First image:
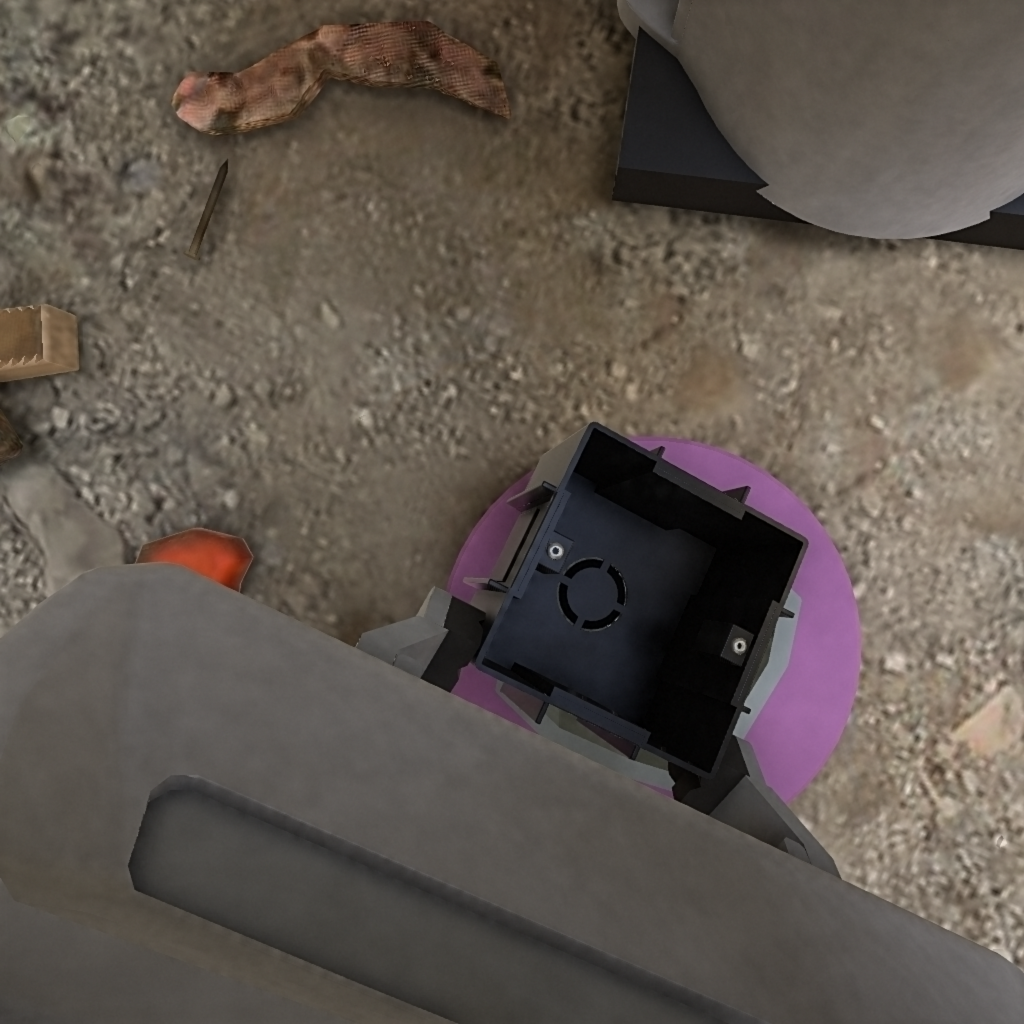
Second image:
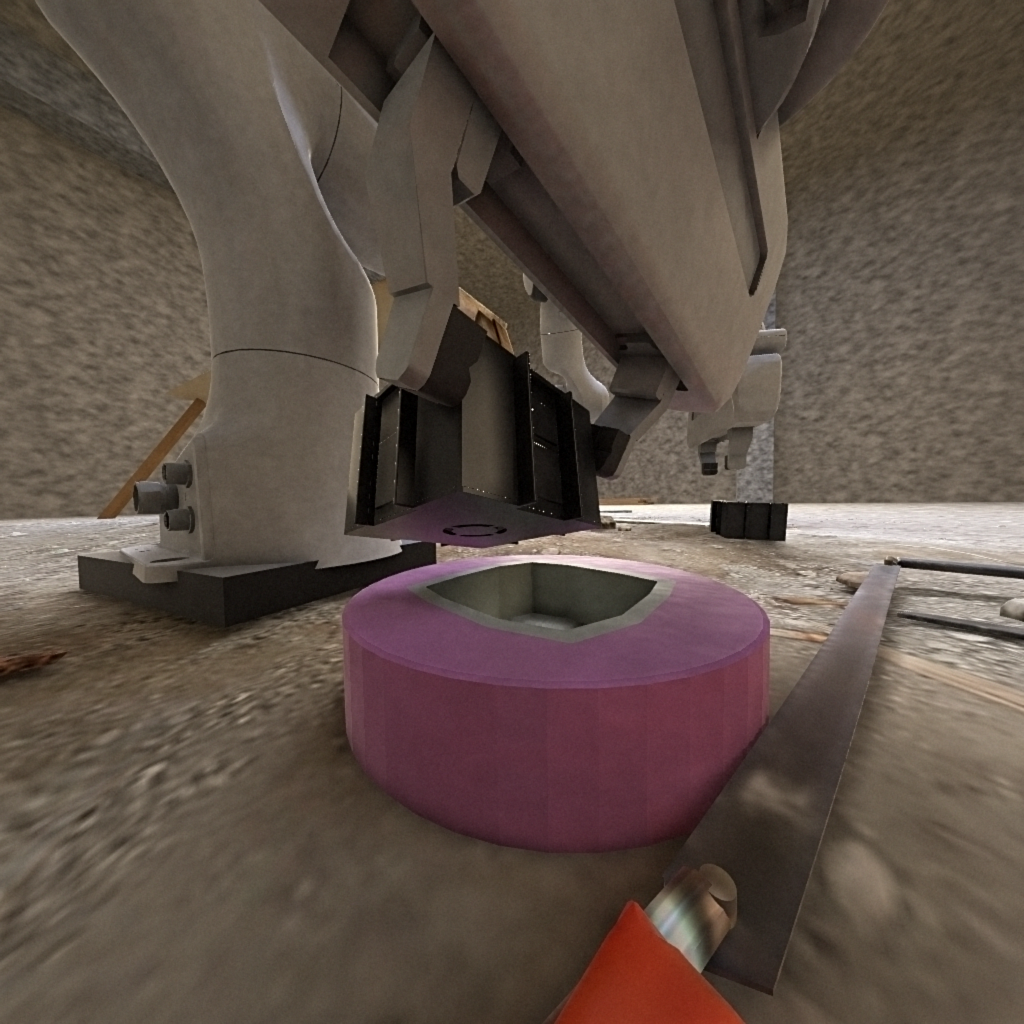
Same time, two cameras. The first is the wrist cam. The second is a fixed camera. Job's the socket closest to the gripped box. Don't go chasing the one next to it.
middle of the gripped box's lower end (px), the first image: (591, 594)
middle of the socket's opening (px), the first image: (646, 645)
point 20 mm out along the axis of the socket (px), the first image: (655, 659)
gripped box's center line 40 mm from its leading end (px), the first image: (642, 598)
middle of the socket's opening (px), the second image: (542, 584)
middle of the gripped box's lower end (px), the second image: (475, 531)
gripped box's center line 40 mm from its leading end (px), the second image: (474, 426)
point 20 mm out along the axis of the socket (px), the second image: (542, 533)
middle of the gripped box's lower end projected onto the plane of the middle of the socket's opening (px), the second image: (476, 594)
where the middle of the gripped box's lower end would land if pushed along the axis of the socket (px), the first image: (587, 585)

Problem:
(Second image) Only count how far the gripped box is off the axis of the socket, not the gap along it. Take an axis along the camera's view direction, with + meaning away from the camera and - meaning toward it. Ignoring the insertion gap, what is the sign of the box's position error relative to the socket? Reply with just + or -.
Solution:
-

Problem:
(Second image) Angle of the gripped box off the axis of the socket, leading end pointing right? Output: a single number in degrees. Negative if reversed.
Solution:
1

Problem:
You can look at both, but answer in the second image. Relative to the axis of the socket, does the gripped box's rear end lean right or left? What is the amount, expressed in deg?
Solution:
left, 1°

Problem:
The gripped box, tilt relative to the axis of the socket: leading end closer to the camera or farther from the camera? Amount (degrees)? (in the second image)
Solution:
closer, 16°
